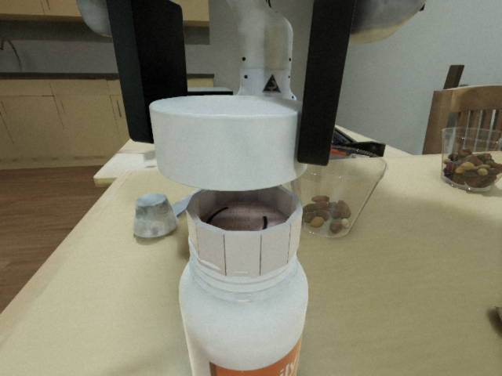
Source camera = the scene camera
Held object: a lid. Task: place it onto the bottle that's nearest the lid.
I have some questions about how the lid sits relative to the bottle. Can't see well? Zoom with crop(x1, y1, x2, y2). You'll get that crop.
crop(90, 30, 380, 320)
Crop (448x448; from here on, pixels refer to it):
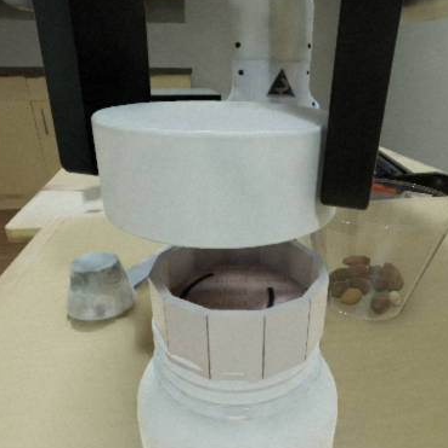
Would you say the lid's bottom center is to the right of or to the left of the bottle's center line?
Left
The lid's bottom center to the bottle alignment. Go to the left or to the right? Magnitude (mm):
Right, 3 mm
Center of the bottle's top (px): (239, 264)
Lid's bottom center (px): (222, 200)
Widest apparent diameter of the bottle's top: 181 px
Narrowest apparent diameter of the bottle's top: 86 px
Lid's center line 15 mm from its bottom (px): (221, 122)
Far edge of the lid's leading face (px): (223, 171)
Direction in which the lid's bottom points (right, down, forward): [-0.02, 0.90, 0.43]
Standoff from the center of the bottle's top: 15 mm
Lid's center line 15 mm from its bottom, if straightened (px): (220, 122)
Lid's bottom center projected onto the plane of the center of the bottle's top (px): (223, 265)
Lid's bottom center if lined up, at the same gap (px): (239, 199)
